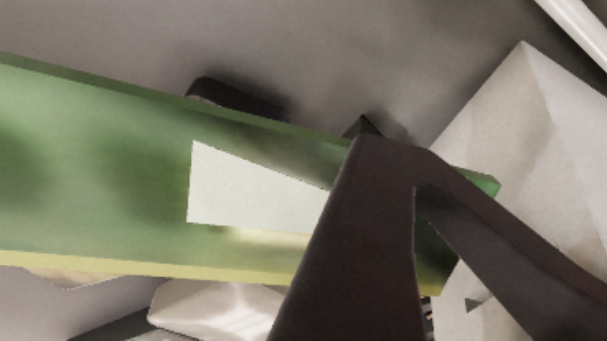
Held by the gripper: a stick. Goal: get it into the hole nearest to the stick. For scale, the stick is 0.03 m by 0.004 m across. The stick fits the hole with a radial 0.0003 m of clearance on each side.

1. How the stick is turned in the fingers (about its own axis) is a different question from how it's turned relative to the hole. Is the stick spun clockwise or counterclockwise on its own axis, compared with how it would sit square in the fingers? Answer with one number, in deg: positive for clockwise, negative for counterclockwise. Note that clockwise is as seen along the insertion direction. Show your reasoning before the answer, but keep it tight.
Across its leading end, its midline runs from (436, 290) to (497, 180)
Square in the fingers, that would run from (432, 282) to (503, 188)
So it's rolled about 10° counterclockwise
Answer: -10
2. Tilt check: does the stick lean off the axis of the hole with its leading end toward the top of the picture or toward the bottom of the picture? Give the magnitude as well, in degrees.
Up, 8 degrees
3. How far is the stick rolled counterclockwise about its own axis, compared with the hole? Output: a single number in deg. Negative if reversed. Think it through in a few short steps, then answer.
Across its leading end, its midline runs from (436, 290) to (497, 180)
Matched to the hole, that would run from (430, 273) to (507, 198)
So it's rolled about 20° counterclockwise
Answer: 20
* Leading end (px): (464, 240)
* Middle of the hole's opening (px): (506, 278)
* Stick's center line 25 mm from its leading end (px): (355, 223)
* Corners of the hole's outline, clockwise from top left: (464, 297), (554, 236), (560, 254), (466, 313)
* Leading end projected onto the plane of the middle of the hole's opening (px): (513, 257)
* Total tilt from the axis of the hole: 8 degrees
